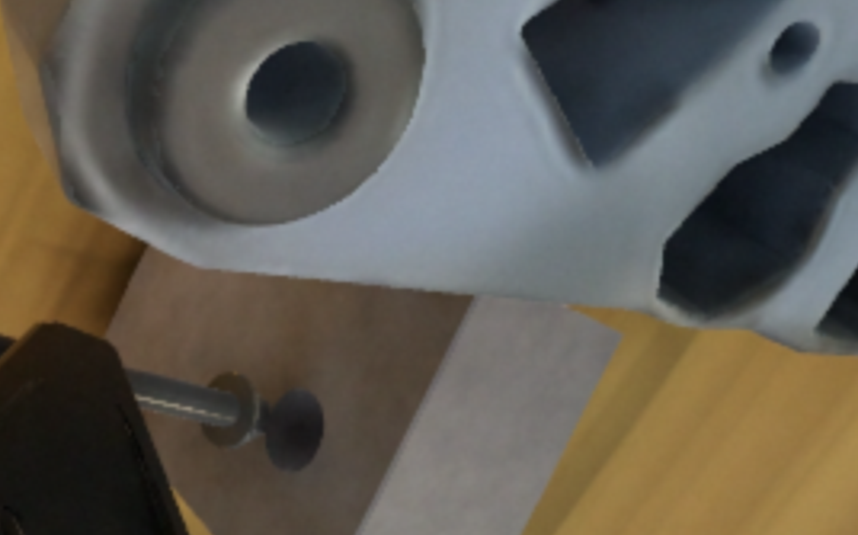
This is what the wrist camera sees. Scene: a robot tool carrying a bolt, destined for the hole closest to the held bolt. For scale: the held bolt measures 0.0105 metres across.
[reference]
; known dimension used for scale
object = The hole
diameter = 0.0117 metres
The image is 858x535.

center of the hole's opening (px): (293, 430)
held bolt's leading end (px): (253, 416)
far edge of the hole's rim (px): (267, 421)
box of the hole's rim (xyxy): [265, 388, 324, 472]
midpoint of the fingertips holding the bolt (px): (4, 337)
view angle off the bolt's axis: 40°
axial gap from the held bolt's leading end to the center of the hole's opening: 3 mm
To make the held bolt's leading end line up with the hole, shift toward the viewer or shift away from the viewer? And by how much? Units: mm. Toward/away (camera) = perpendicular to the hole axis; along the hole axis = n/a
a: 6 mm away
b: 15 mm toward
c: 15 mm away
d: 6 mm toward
d
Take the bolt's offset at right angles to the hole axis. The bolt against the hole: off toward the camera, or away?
away
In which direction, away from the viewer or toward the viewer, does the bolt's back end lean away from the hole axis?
toward
